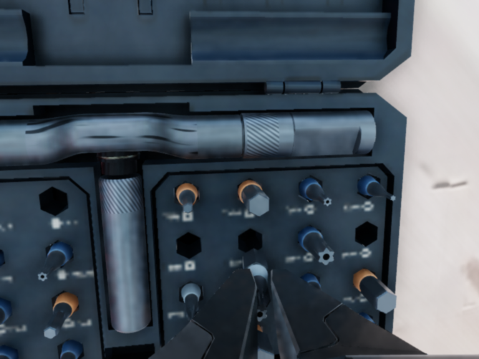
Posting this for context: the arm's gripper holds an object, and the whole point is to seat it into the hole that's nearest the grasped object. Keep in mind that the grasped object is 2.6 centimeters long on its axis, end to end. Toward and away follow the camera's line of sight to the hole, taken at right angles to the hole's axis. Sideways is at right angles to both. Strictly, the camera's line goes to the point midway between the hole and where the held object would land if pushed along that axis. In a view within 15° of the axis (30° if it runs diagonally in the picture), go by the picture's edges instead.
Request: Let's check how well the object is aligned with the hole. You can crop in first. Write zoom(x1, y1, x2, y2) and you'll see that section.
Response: zoom(170, 190, 310, 330)
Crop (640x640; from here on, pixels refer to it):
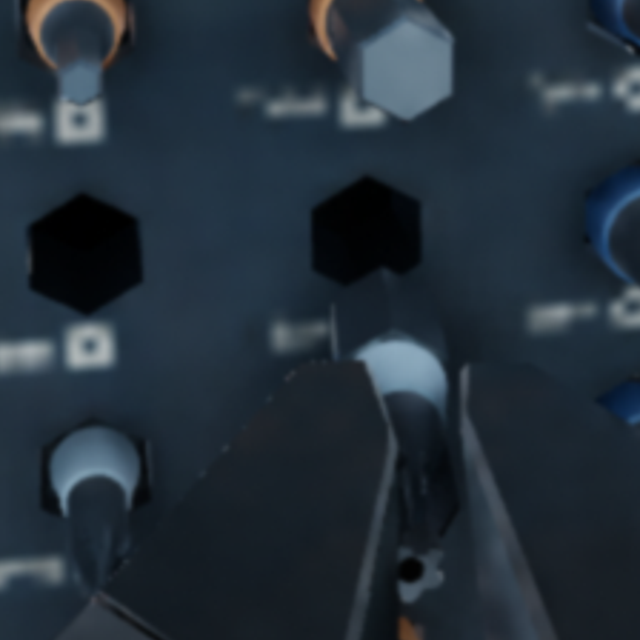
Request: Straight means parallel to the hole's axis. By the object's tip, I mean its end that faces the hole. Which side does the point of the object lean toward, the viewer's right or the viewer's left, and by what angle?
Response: The viewer's right, 6°
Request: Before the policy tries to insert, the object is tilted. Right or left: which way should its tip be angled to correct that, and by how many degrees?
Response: Left, 6 degrees
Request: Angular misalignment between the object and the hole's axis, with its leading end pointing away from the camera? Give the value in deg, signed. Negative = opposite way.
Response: 0
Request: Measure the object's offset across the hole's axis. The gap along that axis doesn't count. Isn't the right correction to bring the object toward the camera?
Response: Yes
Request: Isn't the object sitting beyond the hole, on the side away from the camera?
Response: Yes
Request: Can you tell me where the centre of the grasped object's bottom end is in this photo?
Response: x=381, y=316
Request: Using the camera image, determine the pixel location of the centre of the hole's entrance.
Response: x=367, y=235
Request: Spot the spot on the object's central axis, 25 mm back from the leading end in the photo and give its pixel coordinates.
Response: x=419, y=532
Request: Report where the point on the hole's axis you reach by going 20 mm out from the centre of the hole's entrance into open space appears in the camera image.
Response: x=428, y=366
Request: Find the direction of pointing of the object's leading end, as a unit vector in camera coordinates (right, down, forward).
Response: [-0.04, -0.24, 0.97]
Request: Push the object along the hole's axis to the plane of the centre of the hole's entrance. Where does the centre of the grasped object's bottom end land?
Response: x=374, y=299
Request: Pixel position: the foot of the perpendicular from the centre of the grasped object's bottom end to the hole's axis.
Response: x=375, y=251
